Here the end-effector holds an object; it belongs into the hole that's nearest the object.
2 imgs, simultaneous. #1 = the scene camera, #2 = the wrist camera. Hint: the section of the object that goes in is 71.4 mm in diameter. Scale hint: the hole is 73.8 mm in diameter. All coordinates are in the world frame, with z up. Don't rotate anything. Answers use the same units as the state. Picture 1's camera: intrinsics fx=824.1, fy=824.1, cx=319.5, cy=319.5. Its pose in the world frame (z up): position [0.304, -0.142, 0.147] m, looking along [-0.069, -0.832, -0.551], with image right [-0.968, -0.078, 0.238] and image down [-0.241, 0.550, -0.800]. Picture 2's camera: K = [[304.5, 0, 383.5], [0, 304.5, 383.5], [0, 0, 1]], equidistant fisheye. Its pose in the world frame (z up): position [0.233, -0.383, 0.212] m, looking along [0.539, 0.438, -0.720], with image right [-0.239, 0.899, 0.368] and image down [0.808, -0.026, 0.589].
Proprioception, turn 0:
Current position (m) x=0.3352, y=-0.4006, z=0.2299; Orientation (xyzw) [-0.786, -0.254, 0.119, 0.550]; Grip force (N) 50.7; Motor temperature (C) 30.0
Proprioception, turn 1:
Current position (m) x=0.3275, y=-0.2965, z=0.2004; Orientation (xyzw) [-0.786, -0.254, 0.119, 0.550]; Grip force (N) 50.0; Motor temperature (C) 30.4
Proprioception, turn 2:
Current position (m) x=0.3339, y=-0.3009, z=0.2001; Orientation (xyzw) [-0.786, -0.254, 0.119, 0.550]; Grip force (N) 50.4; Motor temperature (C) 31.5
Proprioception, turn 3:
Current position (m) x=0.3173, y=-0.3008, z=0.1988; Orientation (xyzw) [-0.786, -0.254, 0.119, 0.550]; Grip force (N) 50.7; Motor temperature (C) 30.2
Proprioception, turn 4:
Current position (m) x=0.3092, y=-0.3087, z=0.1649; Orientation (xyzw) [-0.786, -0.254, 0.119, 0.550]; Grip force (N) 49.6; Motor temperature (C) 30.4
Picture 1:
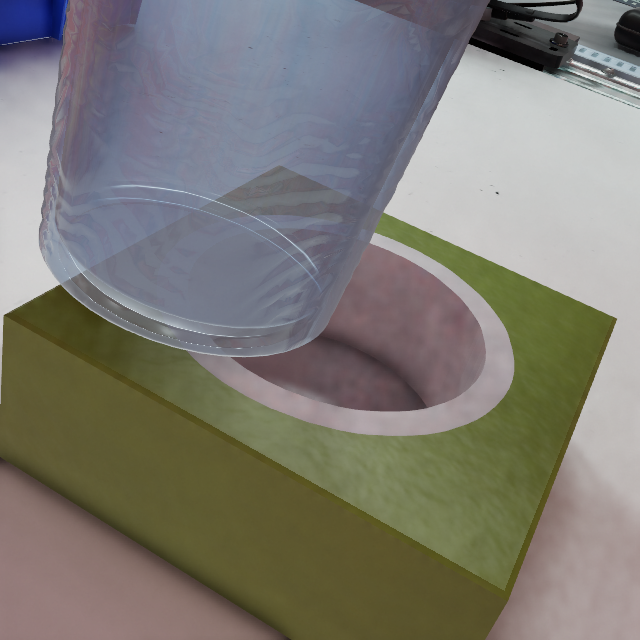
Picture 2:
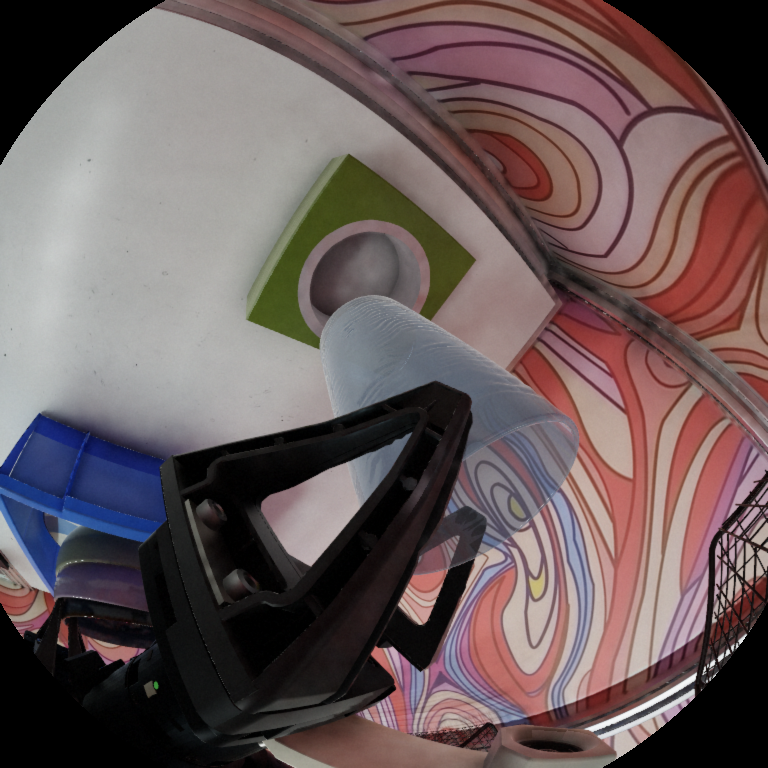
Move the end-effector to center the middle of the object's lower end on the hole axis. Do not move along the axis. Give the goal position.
x=0.2731, y=-0.3162, z=0.1649
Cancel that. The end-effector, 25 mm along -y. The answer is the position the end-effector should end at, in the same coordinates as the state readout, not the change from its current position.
x=0.3092, y=-0.3337, z=0.1649
